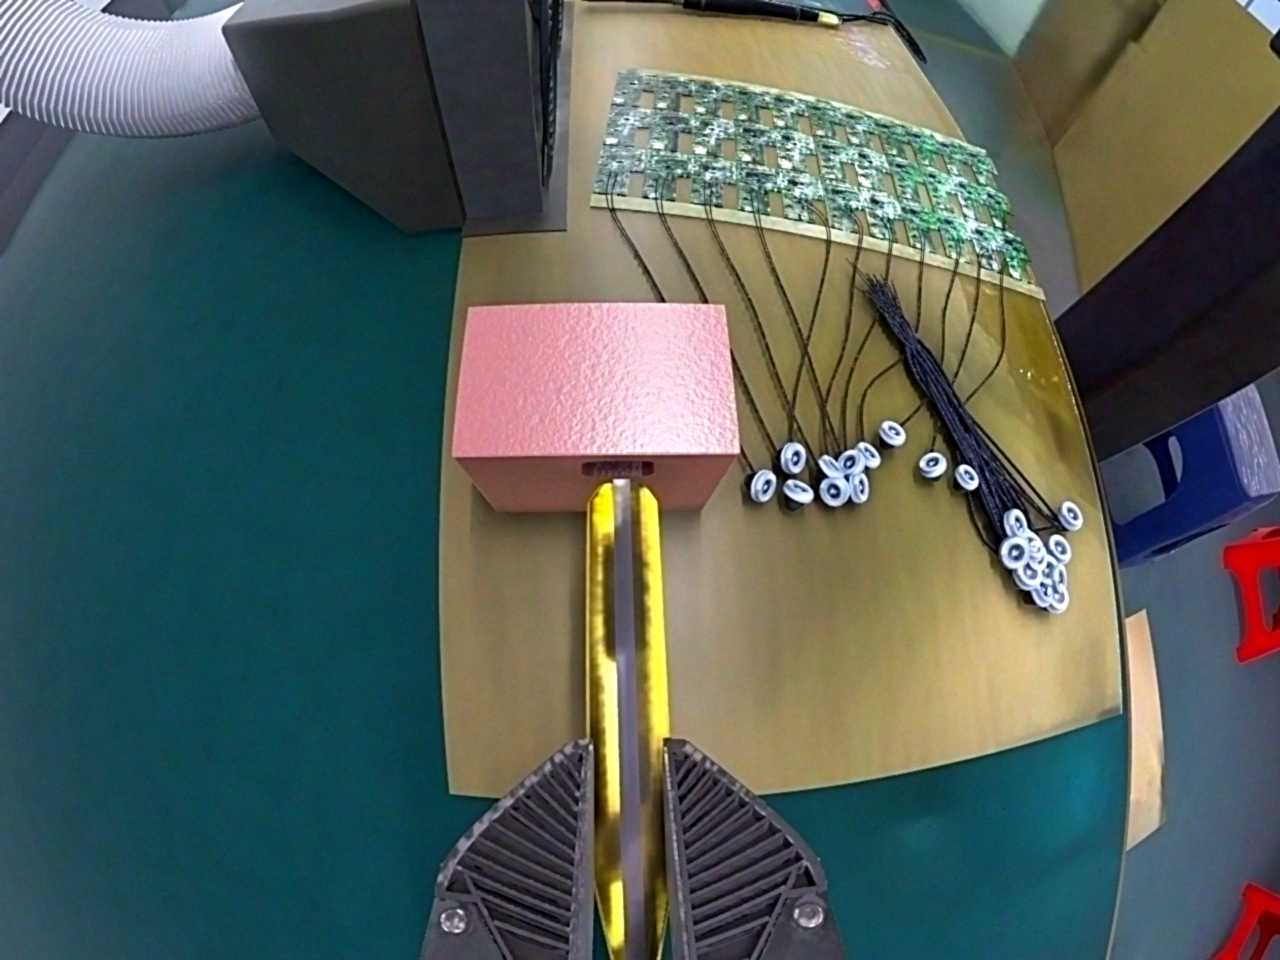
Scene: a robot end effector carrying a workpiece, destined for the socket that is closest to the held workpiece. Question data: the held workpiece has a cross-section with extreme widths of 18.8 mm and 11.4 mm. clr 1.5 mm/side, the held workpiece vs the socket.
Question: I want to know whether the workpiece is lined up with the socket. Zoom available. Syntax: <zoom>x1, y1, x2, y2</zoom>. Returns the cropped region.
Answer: <zoom>450, 380, 780, 710</zoom>
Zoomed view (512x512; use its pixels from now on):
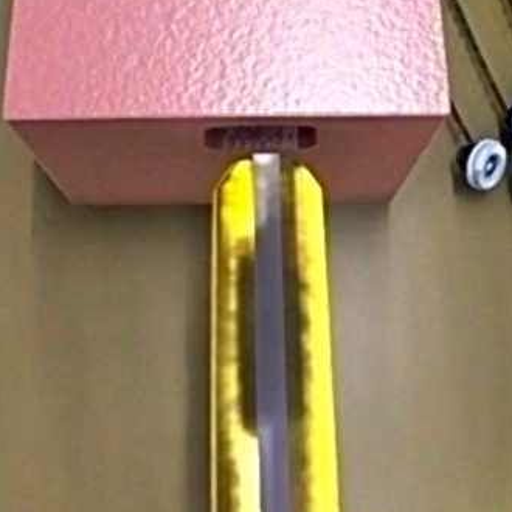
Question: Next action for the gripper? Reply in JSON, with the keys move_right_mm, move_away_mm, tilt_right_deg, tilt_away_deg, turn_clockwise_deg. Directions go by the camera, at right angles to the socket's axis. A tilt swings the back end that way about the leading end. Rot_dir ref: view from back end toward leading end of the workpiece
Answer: {"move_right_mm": -1.0, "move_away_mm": 5.0, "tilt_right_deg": 0, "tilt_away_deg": 15, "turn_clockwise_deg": 2}
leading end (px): (266, 171)
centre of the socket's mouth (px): (260, 137)
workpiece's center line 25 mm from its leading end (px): (269, 301)
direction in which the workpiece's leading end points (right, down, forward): [-0.03, -0.85, 0.53]
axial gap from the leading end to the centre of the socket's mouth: 0.008 m
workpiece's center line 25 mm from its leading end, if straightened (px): (269, 311)
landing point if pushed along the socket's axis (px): (266, 129)
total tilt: 15.3°
